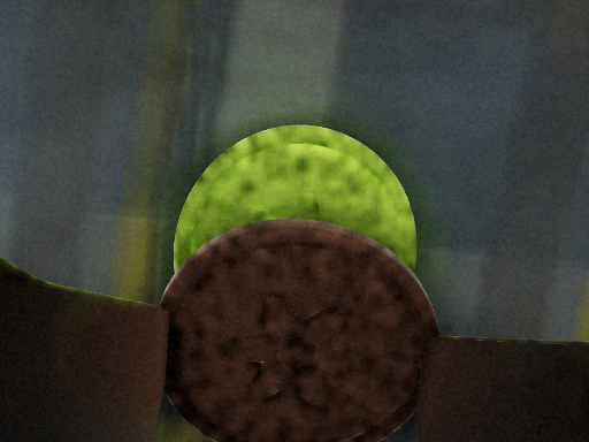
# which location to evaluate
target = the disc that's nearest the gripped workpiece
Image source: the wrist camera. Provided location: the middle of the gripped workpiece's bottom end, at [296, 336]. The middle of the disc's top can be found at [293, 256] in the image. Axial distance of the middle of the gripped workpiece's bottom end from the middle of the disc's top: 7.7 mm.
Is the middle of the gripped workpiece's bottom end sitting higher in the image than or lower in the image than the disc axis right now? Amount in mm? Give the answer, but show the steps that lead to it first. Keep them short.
Leading end at [296, 336], disc at [293, 256]
Gap along the axis ≈ 7.7 mm
Pushed straight on, it lands at [296, 322]
Its miss has a component of 66.5 px toward the bottom of the picture
Scale that way ≈ 5.34 px/mm
Offset = 66.5 / 5.34 = 12.5 mm
Answer: lower, 12.5 mm

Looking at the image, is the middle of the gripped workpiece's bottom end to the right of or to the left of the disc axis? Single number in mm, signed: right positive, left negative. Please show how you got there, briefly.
Leading end at [296, 336], disc at [293, 256]
Gap along the axis ≈ 7.7 mm
Pushed straight on, it lands at [296, 322]
Its miss has a component of 2.6 px right
Scale that way ≈ 5.5 px/mm
Offset = 2.6 / 5.5 = 0.5 mm
Answer: 0.5

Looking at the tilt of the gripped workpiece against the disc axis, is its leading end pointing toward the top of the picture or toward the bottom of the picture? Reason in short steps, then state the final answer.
Leading end at [296, 336]
10 mm back along its center line: [297, 367]
If it were straight, that would be at [296, 357]
The difference has a component of 11.2 px toward the bottom of the picture
At about 6.02 px/mm, that's 11.2 / 6.02 = 1.9 mm
Its tail end leans asin(1.9 / 10) = 11° that way, so its leading end points toward the top of the picture
Answer: up

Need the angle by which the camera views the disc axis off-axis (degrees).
12°

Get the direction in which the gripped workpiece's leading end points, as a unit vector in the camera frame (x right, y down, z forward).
[-0.02, -0.34, 0.94]

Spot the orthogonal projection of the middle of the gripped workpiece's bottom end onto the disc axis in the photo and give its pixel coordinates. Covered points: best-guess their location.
[293, 265]

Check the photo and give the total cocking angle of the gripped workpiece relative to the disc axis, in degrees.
11°
